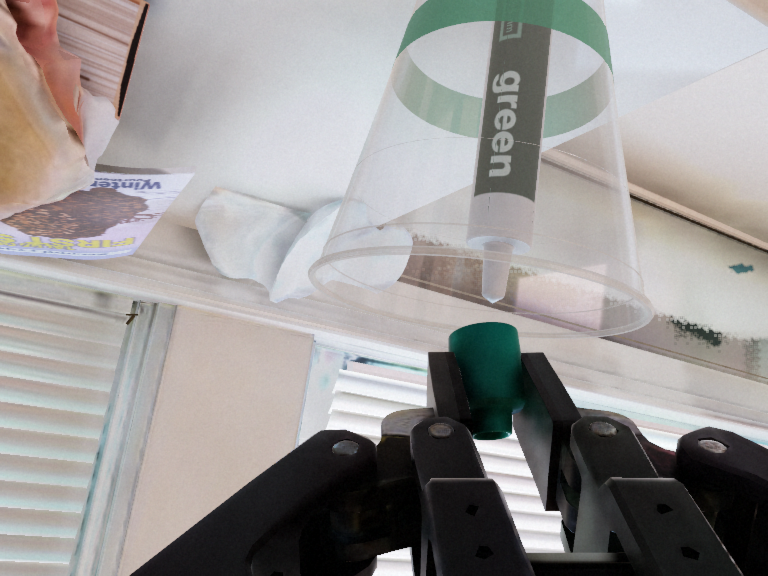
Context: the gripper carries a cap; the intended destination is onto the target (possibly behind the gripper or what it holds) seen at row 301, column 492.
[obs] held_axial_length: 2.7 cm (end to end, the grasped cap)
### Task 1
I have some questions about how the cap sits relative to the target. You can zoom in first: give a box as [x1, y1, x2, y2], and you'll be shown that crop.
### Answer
[410, 260, 590, 440]
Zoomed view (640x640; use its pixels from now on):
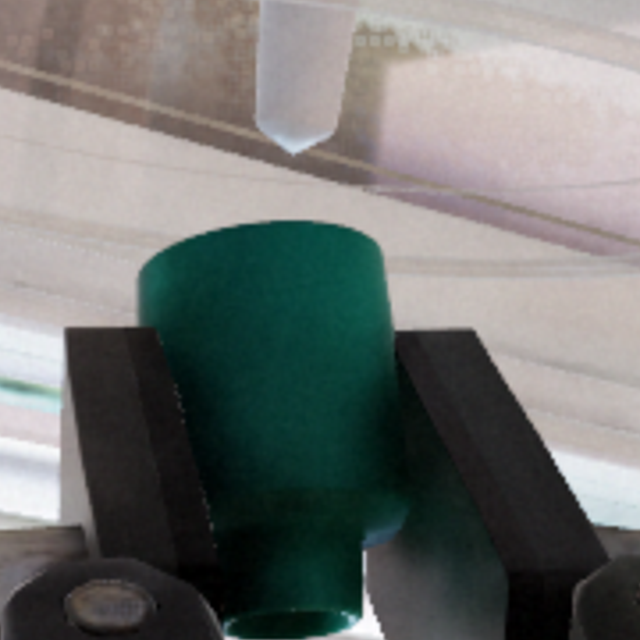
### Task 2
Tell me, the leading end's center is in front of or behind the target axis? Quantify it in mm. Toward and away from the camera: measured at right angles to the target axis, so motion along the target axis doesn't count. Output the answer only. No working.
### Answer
0.2 mm behind
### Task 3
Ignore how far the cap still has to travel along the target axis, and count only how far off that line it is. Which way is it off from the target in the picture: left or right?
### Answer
Left
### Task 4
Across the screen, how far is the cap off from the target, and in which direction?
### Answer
1.6 mm to the left
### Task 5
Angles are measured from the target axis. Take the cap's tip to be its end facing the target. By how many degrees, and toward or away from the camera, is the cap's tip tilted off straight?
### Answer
13 degrees, away from the camera.
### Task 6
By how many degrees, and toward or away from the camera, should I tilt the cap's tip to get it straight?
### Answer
13 degrees, toward the camera.
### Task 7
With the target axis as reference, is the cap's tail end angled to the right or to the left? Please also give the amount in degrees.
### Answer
10° right
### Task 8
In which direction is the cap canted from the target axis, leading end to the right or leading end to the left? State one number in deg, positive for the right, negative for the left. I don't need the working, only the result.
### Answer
-10
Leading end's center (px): [257, 261]
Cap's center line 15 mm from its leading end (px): [273, 455]
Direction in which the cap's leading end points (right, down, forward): [-0.01, -0.89, 0.45]
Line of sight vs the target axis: 77°
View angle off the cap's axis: 67°
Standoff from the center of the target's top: 9.0 mm
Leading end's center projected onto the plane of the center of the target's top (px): [270, 144]
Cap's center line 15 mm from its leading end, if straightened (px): [234, 463]
